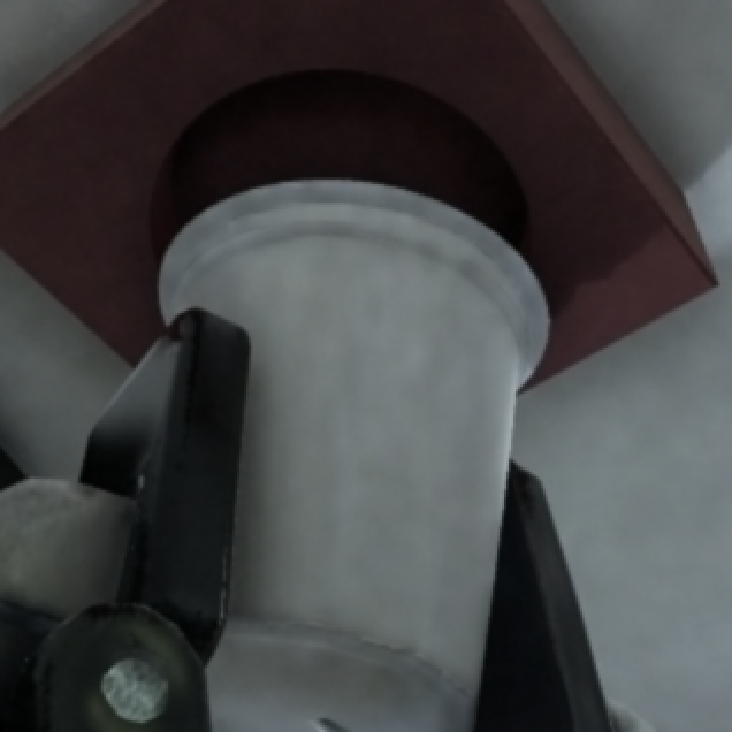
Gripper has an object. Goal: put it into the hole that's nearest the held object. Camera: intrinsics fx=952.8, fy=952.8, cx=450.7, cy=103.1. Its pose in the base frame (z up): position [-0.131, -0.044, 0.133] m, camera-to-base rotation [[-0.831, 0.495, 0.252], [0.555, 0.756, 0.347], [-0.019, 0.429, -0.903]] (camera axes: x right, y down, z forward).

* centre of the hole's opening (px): (340, 244)
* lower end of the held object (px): (354, 312)
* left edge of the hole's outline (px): (149, 209)
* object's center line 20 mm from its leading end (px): (329, 451)
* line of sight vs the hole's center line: 35°
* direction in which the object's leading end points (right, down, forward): [0.07, -0.63, 0.77]
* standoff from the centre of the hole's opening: 6.6 mm
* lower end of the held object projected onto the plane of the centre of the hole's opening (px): (360, 282)
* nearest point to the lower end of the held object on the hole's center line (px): (334, 273)
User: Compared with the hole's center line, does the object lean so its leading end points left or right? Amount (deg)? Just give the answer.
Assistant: 0°
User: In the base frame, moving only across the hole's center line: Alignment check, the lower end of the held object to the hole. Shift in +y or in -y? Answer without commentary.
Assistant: -y
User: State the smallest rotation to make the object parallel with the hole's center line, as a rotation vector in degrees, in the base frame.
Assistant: [10, -10, 0]
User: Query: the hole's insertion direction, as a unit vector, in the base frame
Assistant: [0.00, 0.00, -1.00]
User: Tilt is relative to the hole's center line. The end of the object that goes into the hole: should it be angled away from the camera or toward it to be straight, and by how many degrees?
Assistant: Away from the camera, 14°
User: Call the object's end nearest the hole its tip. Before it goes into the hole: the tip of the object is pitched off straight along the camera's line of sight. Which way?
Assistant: Toward the lens
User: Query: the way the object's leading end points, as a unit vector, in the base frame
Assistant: [-0.17, -0.17, -0.97]
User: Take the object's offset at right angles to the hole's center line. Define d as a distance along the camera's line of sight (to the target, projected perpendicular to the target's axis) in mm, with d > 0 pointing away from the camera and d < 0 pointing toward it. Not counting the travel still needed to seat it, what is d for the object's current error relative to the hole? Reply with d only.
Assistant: 5.6
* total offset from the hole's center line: 6.7 mm
